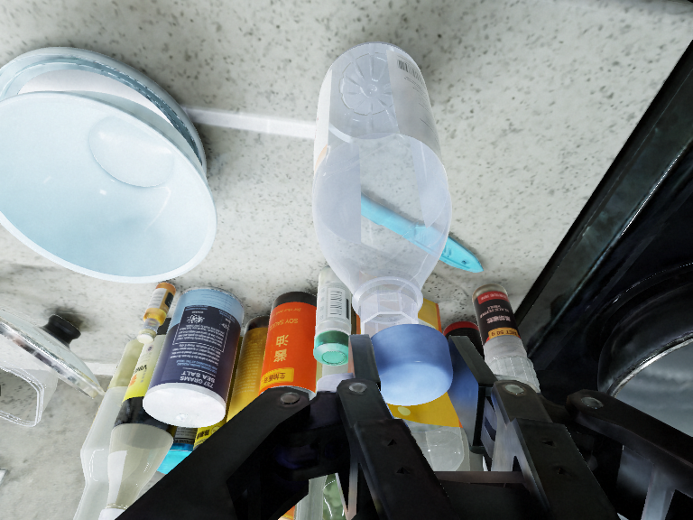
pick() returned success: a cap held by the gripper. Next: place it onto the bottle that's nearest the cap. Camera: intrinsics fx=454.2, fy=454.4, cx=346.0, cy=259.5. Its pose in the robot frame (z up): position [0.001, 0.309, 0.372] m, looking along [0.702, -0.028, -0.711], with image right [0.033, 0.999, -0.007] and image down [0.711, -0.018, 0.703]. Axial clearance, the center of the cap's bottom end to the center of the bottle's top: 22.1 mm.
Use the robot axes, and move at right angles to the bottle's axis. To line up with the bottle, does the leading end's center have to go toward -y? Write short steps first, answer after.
Move to the right ≈ -6.0 mm, along [-0.10, 1.00, 0.00]
Move away from the viewer ≈ 16.3 mm, along [1.00, 0.10, 0.00]
y: -6.0 × 1.0 + 16.3 × 0.1 = -4.4 mm
So: yes

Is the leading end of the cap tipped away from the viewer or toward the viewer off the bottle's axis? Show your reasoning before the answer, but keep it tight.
If it were straight, the cap would be seen about 56° from end-on
It's seen about 55° from end-on
Its rear end leans 56 - 55 = 1° toward the viewer, so its leading end points away from the viewer
So: away

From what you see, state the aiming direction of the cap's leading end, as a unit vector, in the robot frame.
[0.03, -0.03, -1.00]

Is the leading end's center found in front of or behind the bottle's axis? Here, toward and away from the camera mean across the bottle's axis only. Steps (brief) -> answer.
Leading end at (405, 350), bottle at (389, 329)
Gap along the axis ≈ 22.1 mm
Pushed straight on, it lands at (401, 305)
Its miss has a component of 23.7 px toward the viewer
Scale that way ≈ 1.45 px/mm
Offset = 23.7 / 1.45 = 16.3 mm
So: in front

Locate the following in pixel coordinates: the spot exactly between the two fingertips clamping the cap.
(406, 358)

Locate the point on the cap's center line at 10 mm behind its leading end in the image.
(408, 372)

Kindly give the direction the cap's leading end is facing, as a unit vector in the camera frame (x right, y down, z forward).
[-0.02, -0.68, 0.73]

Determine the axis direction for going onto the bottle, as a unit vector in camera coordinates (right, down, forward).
[0.01, -0.70, 0.71]

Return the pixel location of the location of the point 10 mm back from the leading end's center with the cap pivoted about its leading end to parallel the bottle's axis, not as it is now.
(408, 373)

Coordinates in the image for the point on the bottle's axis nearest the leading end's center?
(392, 373)

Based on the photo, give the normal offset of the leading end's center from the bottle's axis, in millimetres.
17.4
